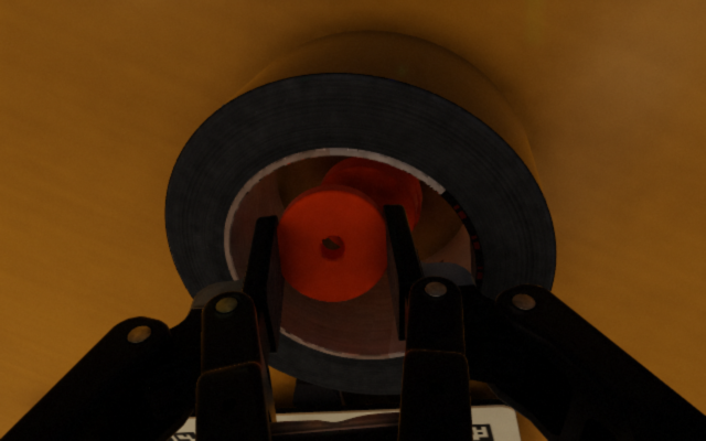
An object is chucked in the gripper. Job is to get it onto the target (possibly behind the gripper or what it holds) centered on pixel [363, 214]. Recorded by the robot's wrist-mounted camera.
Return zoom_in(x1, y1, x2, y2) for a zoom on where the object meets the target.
zoom_in(210, 110, 460, 360)
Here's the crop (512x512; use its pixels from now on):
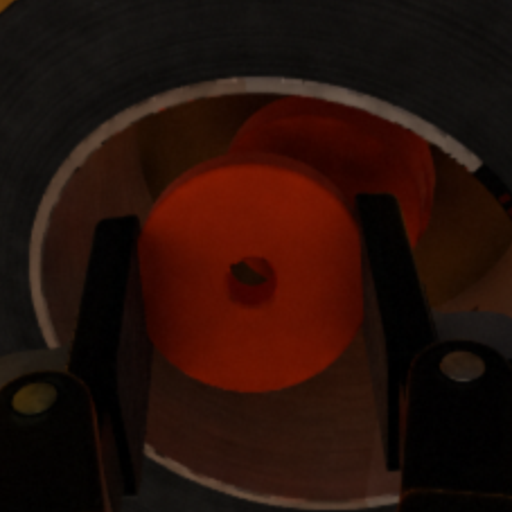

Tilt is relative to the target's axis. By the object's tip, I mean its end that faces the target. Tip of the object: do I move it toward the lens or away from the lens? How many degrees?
Toward the lens, 19.9°

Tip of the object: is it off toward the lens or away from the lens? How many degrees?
Away from the lens, 19.9°

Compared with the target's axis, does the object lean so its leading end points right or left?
left

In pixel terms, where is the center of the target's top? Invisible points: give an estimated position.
[315, 212]

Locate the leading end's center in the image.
[252, 262]

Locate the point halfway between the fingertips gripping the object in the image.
[251, 251]

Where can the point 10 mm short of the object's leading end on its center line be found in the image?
[252, 283]

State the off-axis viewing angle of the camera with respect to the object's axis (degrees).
17.9

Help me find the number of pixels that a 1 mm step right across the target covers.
5.9

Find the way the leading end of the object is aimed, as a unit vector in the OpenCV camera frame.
[-0.03, -0.27, 0.96]

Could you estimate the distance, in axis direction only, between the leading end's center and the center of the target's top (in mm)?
16.4

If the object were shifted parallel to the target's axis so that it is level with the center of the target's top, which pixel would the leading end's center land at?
[272, 208]

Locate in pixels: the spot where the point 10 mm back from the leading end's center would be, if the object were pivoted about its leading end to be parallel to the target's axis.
[238, 300]
